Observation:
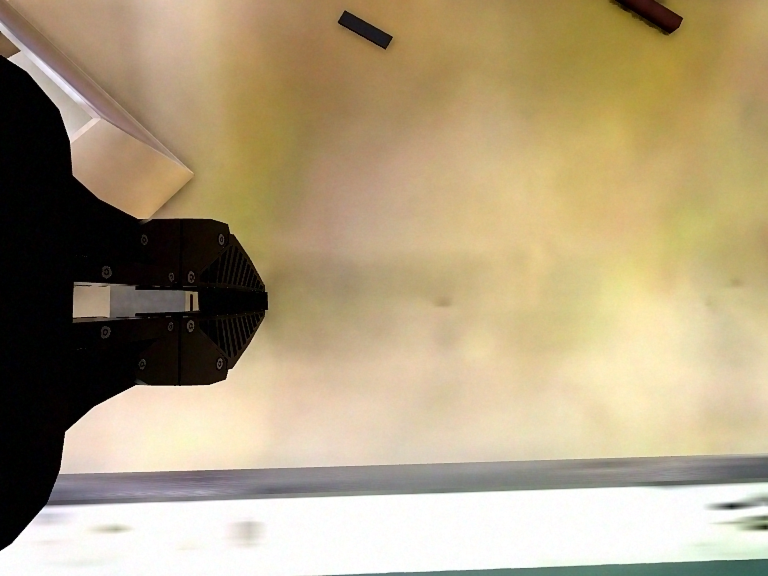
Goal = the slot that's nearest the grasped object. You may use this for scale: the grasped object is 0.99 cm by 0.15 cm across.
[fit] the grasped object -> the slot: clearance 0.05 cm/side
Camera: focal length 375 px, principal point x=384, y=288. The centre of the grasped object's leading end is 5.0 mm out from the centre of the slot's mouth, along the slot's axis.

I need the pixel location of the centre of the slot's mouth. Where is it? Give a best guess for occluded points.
x=191, y=305
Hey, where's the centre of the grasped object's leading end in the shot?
x=198, y=300
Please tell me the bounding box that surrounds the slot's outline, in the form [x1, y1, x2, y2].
[190, 295, 192, 315]
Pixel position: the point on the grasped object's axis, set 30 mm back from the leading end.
x=253, y=300
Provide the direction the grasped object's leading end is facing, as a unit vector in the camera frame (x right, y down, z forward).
[-1.00, 0.00, -0.01]
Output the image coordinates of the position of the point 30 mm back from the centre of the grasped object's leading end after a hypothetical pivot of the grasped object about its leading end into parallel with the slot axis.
x=253, y=299
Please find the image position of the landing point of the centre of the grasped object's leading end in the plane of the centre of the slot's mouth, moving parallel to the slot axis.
x=189, y=301
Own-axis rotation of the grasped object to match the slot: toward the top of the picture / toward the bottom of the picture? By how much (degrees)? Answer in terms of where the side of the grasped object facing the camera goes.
up, 11 degrees
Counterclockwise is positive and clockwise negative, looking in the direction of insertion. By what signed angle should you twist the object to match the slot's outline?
-11°
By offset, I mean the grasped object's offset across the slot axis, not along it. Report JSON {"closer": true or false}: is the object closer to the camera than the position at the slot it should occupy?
{"closer": true}
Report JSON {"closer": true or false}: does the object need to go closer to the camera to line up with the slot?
{"closer": false}
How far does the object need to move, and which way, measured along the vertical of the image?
3 mm toward the bottom
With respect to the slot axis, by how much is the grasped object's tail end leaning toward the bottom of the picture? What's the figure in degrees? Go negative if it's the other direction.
1
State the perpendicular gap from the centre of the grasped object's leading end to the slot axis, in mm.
4 mm
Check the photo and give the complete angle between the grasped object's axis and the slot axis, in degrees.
1 degree
